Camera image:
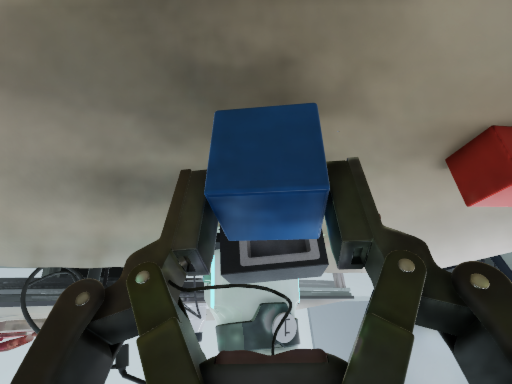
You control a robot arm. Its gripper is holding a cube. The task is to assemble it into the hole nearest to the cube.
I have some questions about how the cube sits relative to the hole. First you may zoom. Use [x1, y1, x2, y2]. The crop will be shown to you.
[160, 110, 390, 340]
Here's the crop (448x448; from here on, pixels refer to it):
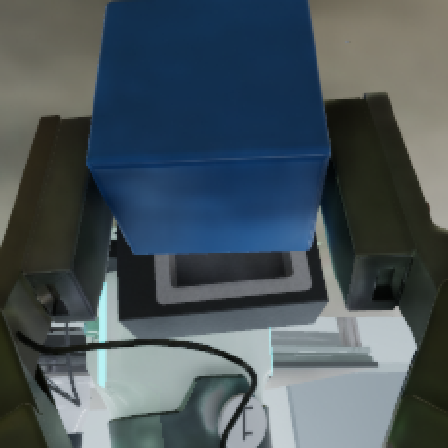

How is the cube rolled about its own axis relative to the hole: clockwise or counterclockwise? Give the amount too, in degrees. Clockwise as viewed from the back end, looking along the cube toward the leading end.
Clockwise, 5°

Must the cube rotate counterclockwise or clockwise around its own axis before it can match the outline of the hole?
Counterclockwise

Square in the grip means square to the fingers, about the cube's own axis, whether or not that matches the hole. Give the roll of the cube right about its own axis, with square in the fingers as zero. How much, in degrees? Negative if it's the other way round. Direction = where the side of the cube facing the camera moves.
-2

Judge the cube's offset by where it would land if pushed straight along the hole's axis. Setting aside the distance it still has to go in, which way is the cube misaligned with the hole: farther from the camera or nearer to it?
Nearer

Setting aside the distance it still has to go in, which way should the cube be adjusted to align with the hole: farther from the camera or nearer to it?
Farther

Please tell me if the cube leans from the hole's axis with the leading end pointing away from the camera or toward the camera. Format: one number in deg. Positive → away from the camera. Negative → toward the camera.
-5
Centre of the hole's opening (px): (225, 224)
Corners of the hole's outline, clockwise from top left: (163, 178), (275, 165), (294, 276), (170, 288)
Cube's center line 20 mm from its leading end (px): (214, 140)
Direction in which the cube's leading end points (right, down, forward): [0.11, 0.53, 0.84]
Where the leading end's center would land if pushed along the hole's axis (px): (225, 252)
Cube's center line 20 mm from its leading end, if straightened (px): (215, 146)
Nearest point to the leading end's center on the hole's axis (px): (218, 141)
